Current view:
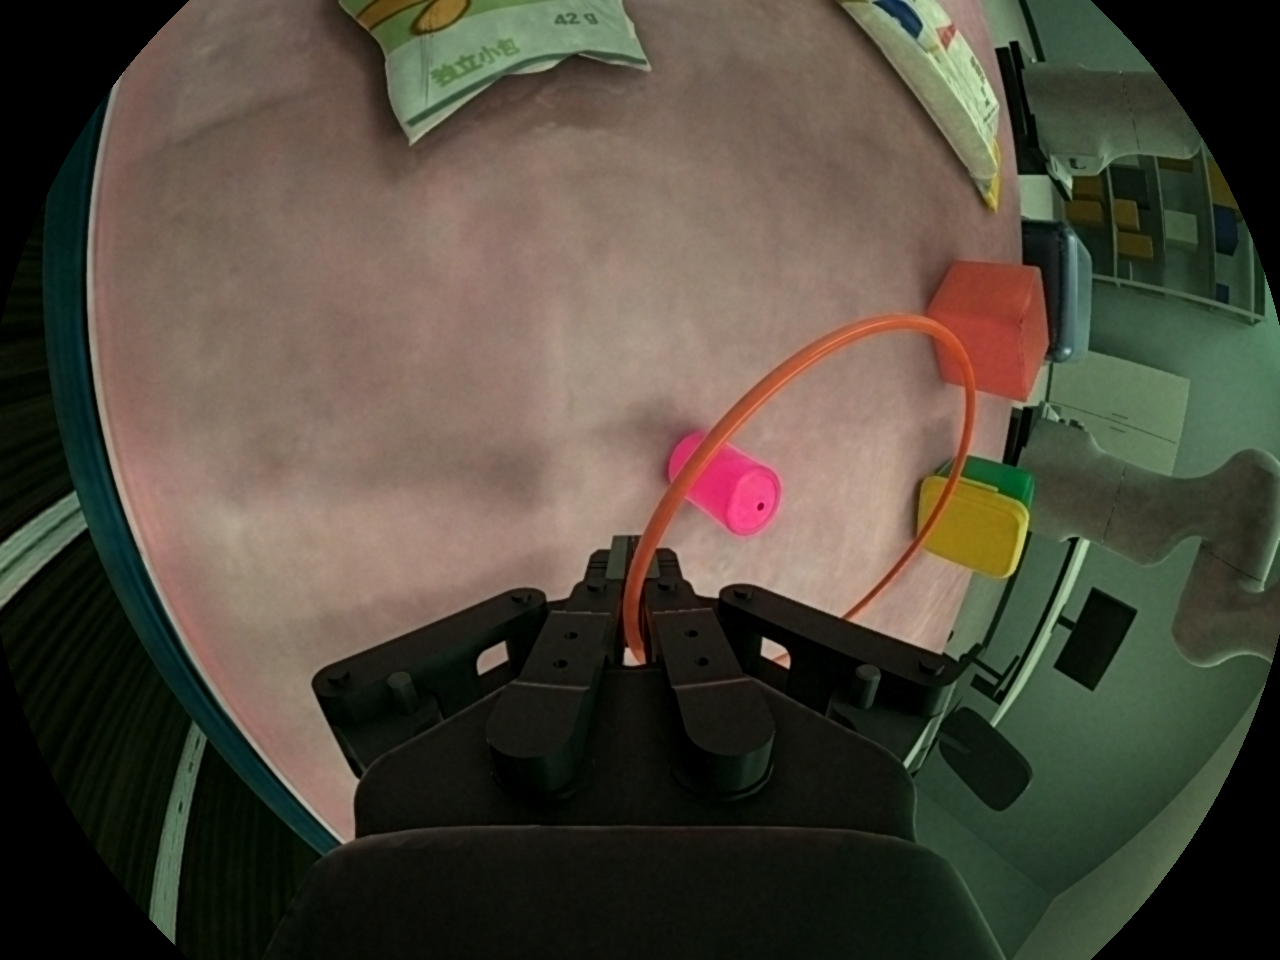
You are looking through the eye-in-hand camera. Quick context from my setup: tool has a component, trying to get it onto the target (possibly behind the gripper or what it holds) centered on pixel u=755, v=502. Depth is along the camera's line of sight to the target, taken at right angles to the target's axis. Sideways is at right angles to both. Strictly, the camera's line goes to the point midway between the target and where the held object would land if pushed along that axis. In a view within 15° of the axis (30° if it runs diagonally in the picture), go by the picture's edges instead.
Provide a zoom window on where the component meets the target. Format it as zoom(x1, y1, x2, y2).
zoom(520, 160, 1210, 850)
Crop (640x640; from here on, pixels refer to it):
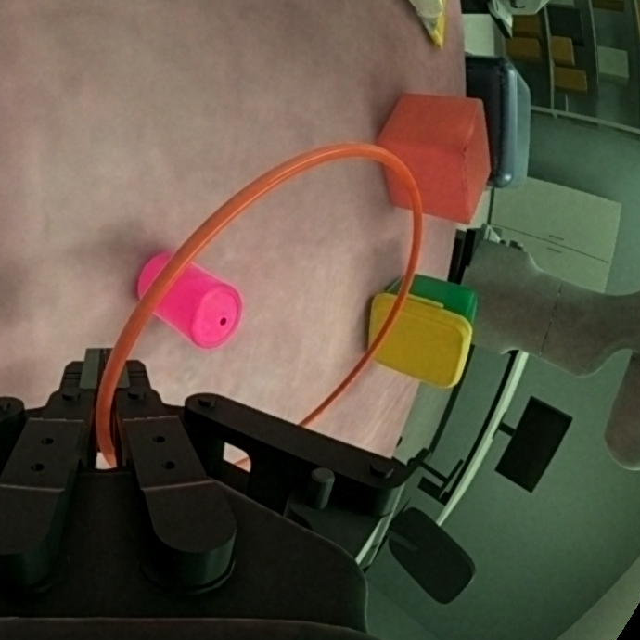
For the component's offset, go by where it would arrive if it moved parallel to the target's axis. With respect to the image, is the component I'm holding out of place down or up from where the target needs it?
up
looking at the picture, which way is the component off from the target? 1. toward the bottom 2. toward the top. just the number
2
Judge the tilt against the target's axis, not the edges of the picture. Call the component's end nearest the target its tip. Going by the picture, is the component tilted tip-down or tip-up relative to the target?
tip-up
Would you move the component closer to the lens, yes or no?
Yes
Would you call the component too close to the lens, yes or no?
No
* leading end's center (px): (290, 347)
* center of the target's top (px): (218, 318)
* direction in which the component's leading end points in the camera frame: [-0.39, -0.55, 0.74]
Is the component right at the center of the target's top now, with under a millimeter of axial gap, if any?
no
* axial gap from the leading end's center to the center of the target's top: 36 mm
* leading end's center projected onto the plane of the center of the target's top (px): (225, 312)
